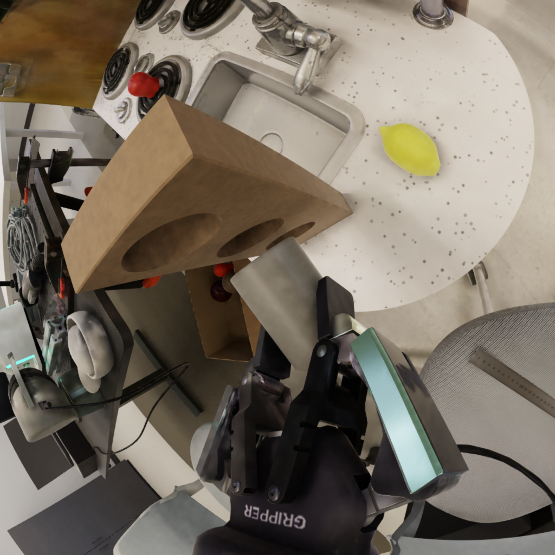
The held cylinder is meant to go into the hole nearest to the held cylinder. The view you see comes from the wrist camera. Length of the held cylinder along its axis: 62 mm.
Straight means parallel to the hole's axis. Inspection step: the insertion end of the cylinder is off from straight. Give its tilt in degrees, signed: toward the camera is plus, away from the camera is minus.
4°
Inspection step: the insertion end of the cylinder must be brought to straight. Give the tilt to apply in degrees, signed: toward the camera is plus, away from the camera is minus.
-4°
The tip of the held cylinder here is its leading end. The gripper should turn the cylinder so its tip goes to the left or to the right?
So the tip goes to the right.
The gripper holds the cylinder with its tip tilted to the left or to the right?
The tip is tilted to the left.
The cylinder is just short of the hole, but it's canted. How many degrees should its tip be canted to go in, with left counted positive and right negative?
-8°
